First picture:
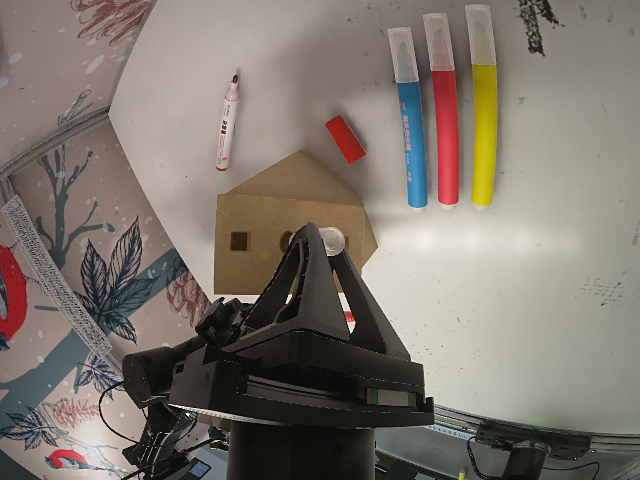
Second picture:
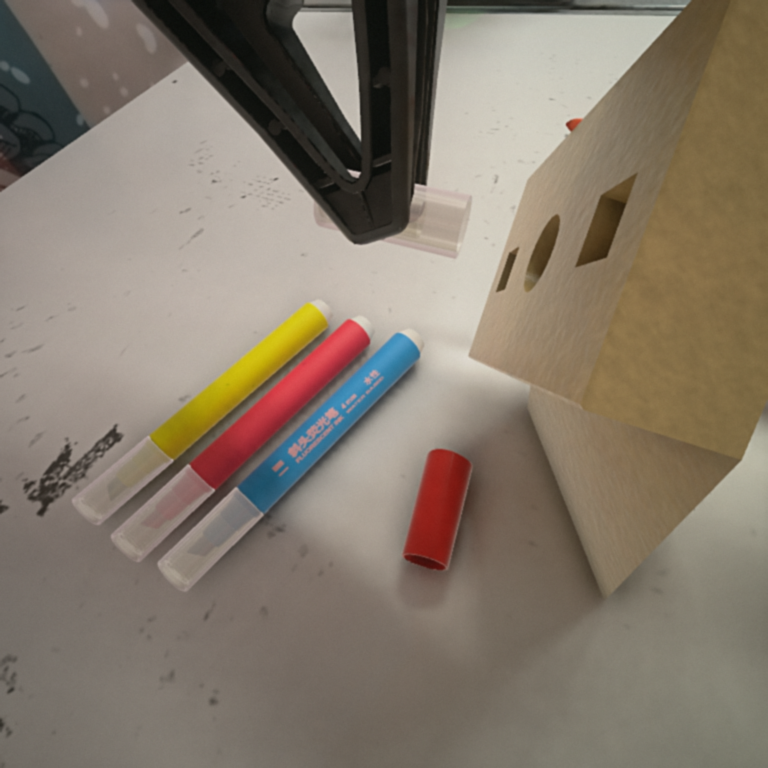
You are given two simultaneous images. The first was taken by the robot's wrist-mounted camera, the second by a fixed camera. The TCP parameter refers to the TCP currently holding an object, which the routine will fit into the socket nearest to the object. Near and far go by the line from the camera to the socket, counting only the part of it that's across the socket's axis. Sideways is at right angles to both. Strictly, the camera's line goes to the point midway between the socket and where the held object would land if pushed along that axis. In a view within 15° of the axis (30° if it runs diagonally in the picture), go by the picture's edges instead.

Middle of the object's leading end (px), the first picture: [299, 243]
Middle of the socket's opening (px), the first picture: [293, 243]
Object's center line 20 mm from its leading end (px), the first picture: [316, 242]
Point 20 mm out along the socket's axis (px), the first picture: [302, 243]
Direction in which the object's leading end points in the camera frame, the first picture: [-0.54, 0.05, 0.84]
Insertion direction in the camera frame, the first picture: [-0.37, 0.00, 0.93]
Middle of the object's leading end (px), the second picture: [463, 227]
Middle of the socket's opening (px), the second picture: [540, 254]
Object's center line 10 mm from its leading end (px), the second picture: [424, 219]
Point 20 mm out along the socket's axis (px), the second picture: [463, 229]
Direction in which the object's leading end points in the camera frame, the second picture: [0.95, 0.27, -0.18]
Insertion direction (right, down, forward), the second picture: [0.95, 0.30, 0.02]
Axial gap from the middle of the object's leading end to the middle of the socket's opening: 20 mm
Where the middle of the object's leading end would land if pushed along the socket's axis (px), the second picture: [542, 253]
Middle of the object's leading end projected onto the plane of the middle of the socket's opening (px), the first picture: [290, 243]
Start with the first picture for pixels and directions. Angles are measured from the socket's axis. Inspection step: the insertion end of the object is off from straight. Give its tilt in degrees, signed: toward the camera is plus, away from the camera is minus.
10.7°
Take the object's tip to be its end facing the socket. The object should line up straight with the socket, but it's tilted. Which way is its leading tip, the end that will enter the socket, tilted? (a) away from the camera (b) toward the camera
b
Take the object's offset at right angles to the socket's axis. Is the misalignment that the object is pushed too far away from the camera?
No
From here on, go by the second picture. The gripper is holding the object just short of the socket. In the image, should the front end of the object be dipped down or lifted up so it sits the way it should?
down
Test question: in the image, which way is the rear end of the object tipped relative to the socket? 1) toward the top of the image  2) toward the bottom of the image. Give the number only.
2
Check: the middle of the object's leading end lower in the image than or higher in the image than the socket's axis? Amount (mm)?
0 mm
